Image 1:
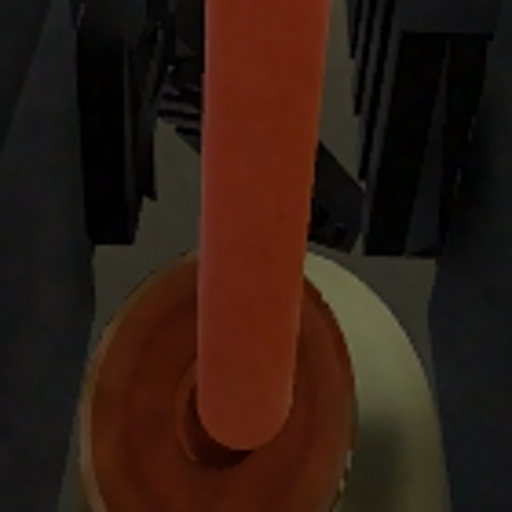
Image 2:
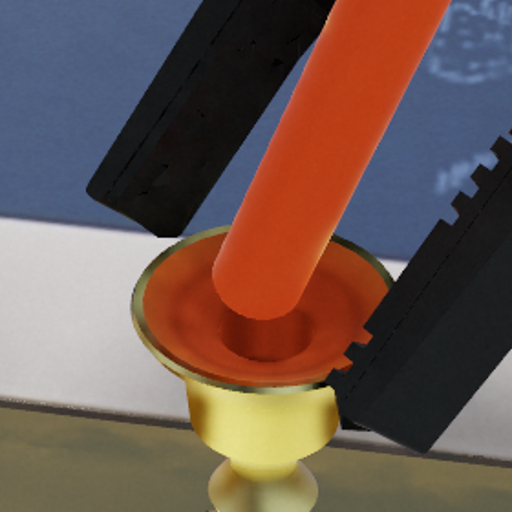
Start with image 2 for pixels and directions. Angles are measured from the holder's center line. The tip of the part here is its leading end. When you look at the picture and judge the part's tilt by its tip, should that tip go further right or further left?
The tip should go further right.
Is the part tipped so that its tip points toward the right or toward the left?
Its tip points toward the left.
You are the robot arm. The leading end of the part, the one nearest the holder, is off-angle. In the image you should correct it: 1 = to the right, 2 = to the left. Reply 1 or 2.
1
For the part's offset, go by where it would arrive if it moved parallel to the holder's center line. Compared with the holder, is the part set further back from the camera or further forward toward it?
Further forward
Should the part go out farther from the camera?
Yes
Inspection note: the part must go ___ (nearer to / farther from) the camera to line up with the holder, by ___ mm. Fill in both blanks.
Farther from, 3.5 mm
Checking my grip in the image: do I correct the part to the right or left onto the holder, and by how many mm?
Right, 1.7 mm
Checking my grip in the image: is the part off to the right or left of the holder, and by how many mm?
Left, 1.7 mm
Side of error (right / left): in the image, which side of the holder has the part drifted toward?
Left
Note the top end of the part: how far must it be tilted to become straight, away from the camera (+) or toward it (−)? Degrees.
14°
